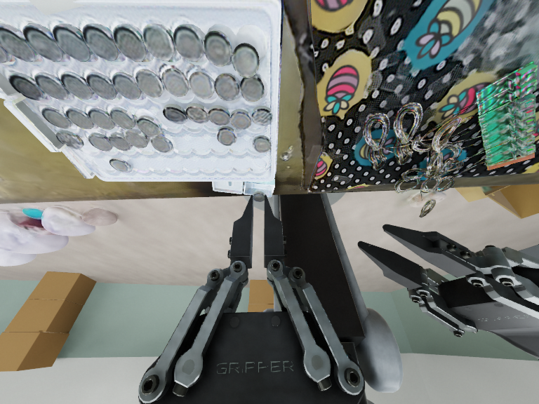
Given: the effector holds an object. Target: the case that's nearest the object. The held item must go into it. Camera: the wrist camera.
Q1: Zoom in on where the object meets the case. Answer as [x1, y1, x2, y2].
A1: [230, 140, 330, 240]
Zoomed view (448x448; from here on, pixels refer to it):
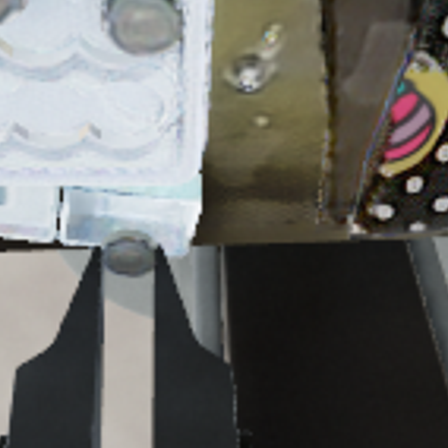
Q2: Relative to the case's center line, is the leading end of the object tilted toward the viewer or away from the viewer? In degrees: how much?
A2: away, 3.2°
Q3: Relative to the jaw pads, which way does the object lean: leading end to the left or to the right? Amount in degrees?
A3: Hard to tell from this view: somewhere between 35.0° left and 11.0° right. I'd look again from closer, or from another side.
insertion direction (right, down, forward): [0.00, -0.79, 0.61]
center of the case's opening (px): x=128, y=222
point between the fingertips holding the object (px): x=129, y=246
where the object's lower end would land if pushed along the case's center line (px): x=130, y=210
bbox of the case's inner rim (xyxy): [64, 189, 195, 253]
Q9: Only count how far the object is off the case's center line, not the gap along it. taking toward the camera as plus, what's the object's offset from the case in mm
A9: +3.9 mm
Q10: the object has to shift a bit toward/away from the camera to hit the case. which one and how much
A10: away, 3.9 mm
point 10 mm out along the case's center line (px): x=126, y=261
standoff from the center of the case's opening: 9.6 mm
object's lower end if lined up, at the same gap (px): x=126, y=259
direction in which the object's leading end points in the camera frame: [-0.02, -0.76, 0.65]
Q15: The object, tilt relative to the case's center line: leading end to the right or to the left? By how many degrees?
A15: left, 0.9°
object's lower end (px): x=129, y=247
